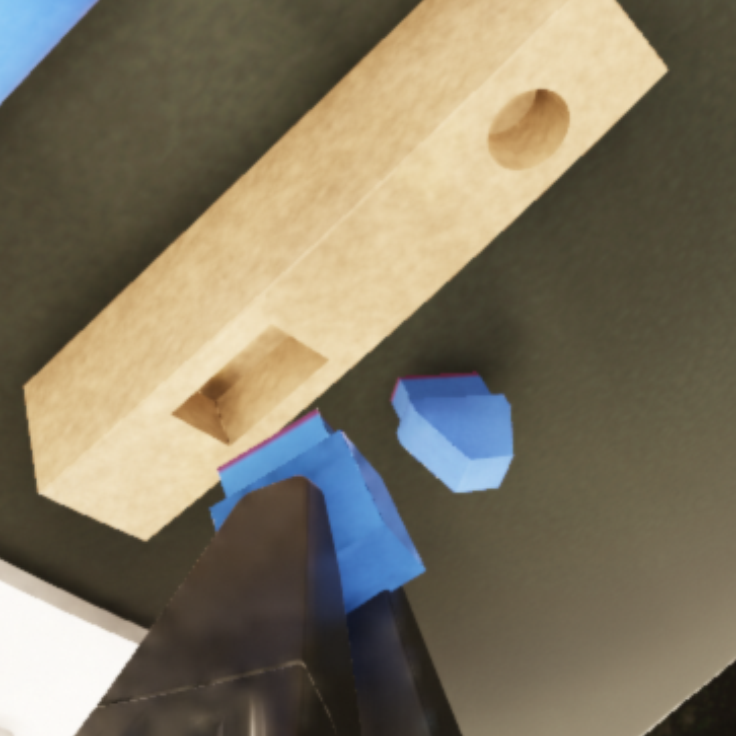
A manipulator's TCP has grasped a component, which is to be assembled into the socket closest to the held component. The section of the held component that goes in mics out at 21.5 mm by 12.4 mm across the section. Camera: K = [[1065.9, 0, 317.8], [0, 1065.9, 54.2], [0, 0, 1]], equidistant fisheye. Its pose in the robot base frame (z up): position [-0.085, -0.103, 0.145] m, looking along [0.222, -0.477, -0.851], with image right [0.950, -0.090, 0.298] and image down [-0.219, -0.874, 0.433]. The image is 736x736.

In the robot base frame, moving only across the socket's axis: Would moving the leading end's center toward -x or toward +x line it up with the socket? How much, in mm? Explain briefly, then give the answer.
Move to the right ≈ -0.7 mm, along [0.99, 0.12, 0.00]
Move further from the camera ≈ 2.0 mm, along [0.12, -0.99, 0.00]
x: -0.7 × 0.99 + 2.0 × 0.12 = -0.5 mm
So: 0.5 mm -x
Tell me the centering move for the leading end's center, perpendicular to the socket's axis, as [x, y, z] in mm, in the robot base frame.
[-0.4, -2.1, 0.0]
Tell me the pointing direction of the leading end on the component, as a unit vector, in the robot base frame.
[0.01, -0.08, -1.00]
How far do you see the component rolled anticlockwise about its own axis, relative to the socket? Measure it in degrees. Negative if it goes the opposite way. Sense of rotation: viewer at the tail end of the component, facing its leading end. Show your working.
Across its leading end, its midline runs from [231, 483] to [329, 423]
Matched to the socket, that would run from [240, 489] to [321, 416]
So it's rolled about 14° clockwise
So: -14
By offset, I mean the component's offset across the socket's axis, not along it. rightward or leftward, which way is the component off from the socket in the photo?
rightward
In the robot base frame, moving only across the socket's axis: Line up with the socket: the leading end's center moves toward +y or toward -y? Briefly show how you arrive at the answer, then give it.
Move to the right ≈ -0.7 mm, along [0.99, 0.12, 0.00]
Move further from the camera ≈ 2.0 mm, along [0.12, -0.99, 0.00]
y: -0.7 × 0.12 + 2.0 × -0.99 = -2.1 mm
So: -y
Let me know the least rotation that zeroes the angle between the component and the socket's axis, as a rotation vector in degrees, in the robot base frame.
[5, 0, 0]
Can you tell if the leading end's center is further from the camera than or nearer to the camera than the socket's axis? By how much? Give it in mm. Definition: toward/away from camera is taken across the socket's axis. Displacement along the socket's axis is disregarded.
2.0 mm nearer
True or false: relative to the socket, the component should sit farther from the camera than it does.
True
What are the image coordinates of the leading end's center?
[280, 454]
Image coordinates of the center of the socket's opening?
[249, 387]
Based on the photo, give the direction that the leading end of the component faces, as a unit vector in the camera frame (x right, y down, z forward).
[-0.28, -0.36, 0.89]
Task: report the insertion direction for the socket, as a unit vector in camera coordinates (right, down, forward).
[-0.30, -0.43, 0.85]
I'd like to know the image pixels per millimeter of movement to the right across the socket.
6.3
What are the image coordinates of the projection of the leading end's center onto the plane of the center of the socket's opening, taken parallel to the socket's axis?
[250, 377]
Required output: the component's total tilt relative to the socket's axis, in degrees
5
